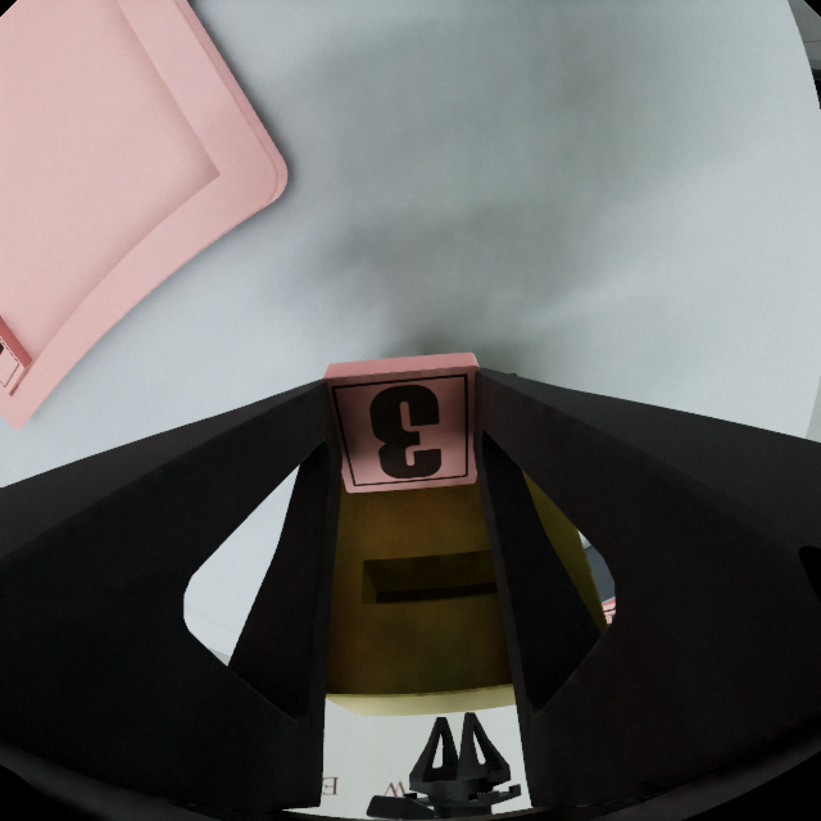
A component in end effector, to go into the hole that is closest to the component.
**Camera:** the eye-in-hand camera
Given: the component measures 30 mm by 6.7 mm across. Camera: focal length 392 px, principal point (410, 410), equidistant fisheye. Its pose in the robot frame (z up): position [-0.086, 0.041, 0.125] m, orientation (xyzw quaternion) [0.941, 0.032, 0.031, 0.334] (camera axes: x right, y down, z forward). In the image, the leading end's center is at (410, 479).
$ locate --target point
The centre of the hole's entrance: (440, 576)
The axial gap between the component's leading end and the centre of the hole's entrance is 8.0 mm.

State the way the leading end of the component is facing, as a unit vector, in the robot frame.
[0.15, -0.98, 0.11]

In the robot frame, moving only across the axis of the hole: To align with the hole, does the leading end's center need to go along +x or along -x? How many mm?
+x, 4.8 mm

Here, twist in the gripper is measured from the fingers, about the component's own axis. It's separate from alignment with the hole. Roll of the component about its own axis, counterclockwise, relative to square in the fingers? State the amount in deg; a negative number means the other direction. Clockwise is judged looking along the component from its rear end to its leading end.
1

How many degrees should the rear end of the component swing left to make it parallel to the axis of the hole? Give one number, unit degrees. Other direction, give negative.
2

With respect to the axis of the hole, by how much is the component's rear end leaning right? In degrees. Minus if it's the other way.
2

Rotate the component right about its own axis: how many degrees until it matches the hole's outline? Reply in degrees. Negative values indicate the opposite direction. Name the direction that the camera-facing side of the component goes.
-1

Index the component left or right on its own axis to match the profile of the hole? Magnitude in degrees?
Left, 1°

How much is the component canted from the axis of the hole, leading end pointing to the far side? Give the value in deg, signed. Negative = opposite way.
-6

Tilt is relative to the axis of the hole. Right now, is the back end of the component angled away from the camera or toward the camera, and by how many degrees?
Away from the camera, 6 degrees

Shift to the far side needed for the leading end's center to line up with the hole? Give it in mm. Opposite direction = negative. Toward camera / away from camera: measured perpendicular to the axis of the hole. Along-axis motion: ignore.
-22.1

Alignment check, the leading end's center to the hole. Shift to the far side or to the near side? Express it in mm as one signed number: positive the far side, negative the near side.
-22.1

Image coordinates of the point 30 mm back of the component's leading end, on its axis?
(400, 364)

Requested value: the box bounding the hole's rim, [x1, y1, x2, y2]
[361, 546, 523, 603]

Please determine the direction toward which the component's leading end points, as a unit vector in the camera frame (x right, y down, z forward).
[0.07, 0.84, 0.54]

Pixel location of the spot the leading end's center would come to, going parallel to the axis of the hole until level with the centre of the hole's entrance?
(413, 500)

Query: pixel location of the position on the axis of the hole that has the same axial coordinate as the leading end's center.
(439, 559)

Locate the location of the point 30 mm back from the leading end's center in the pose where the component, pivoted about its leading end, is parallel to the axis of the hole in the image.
(395, 373)

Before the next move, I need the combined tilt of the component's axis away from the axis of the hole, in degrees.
7°
